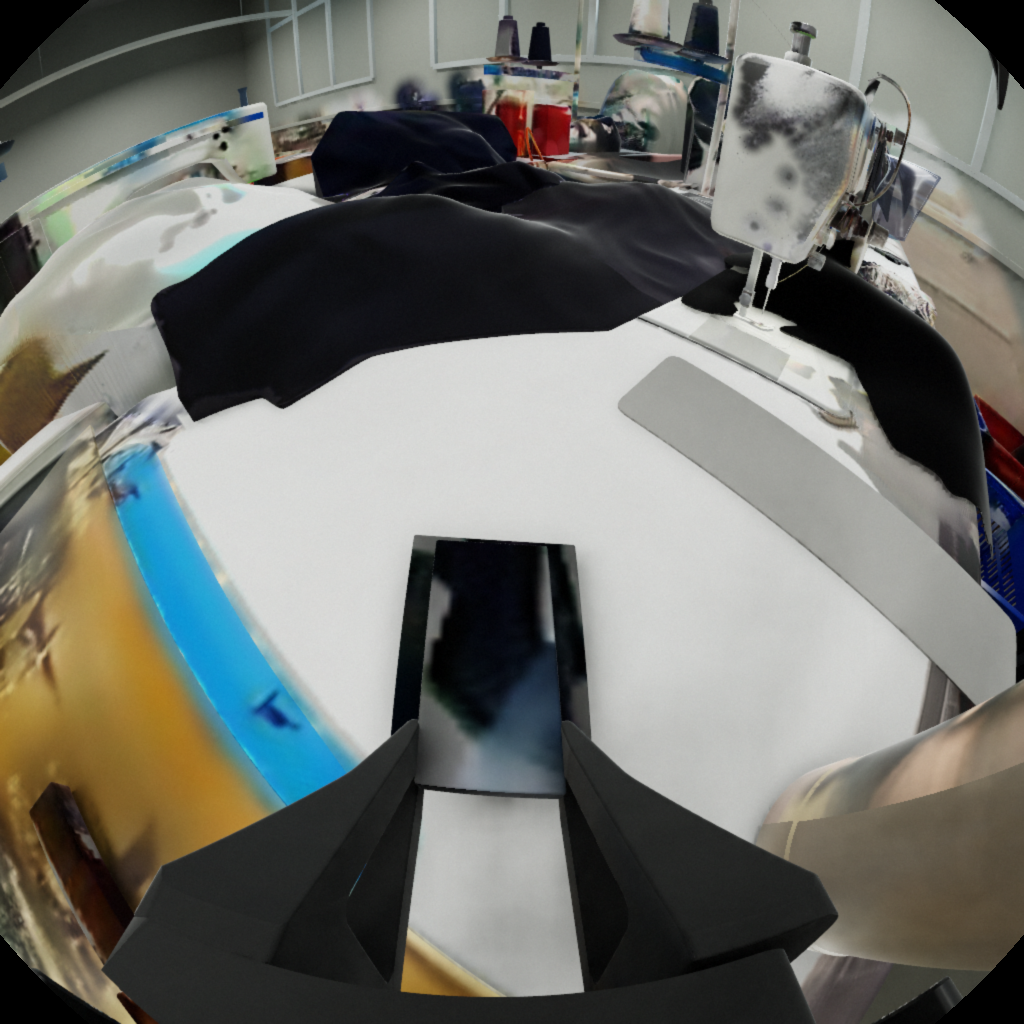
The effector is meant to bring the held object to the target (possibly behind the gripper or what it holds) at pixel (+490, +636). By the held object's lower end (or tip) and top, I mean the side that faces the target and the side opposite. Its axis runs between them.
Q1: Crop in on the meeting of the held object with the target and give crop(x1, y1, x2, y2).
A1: crop(190, 380, 810, 1000)
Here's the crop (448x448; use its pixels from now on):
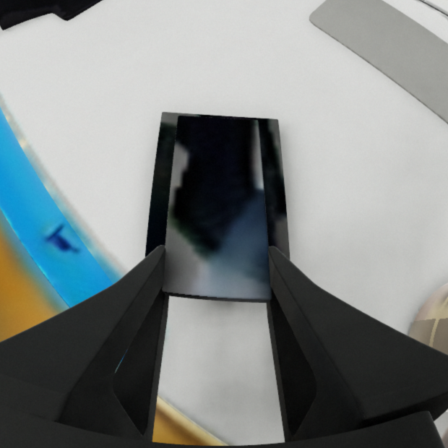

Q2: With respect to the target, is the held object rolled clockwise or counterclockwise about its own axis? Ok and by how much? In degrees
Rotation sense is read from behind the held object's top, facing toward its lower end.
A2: 1° counterclockwise

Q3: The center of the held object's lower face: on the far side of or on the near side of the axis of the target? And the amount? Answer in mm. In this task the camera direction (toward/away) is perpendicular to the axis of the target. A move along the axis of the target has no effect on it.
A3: 15.1 mm to the near side

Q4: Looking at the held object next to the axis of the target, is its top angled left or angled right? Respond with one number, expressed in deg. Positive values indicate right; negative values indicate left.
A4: +1

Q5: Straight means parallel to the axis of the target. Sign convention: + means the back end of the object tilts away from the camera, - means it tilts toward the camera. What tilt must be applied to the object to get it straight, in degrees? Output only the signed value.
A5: -6

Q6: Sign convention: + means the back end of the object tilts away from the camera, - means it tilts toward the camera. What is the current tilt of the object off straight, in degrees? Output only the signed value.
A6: +6

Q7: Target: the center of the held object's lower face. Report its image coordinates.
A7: [217, 204]

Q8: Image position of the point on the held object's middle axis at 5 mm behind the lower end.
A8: [217, 198]

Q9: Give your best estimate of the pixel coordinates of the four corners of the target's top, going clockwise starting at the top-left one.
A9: [161, 111], [278, 113], [289, 272], [141, 267]

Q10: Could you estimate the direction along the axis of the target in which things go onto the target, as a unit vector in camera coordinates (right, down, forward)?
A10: [-0.02, 0.62, 0.78]

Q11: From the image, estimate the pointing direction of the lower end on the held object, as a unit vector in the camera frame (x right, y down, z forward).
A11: [-0.03, 0.70, 0.72]

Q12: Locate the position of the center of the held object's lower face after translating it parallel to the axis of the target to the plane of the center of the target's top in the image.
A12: [218, 217]

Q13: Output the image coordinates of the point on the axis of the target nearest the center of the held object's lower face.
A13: [216, 168]
